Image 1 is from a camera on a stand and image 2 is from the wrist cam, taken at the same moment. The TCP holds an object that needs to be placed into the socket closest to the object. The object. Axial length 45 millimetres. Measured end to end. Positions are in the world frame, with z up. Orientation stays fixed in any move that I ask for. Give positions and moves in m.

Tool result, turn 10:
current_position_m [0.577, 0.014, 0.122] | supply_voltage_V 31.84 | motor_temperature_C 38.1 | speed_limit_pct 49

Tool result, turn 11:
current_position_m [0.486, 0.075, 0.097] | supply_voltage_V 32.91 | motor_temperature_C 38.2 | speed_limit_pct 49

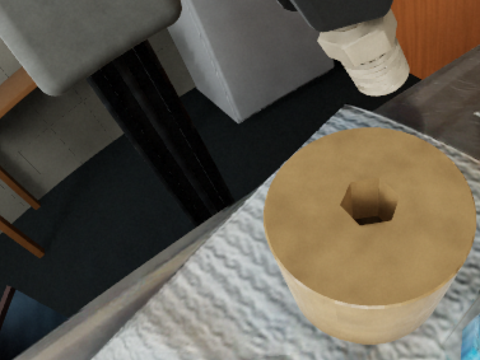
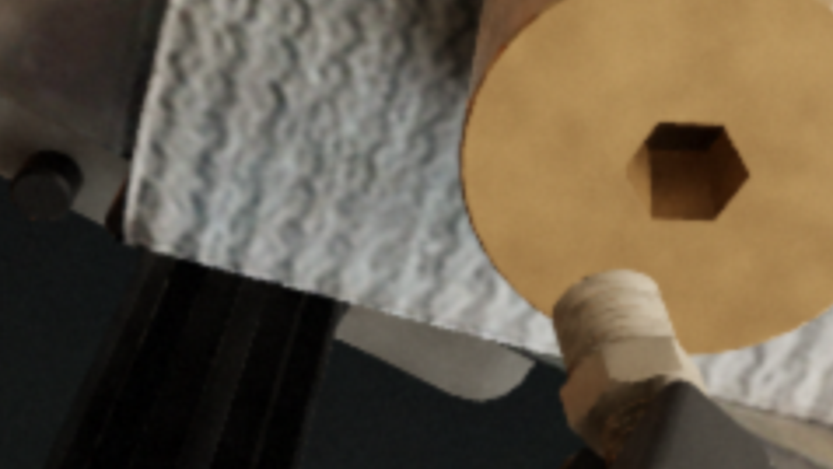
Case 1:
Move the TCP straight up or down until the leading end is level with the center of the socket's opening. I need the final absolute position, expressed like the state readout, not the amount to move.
[0.486, 0.075, 0.063]

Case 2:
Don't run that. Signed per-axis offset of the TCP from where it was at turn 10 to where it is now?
[-0.091, 0.061, -0.025]

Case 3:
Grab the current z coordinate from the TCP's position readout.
0.097 m

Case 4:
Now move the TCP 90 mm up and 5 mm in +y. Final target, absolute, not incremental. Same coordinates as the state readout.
[0.486, 0.080, 0.187]
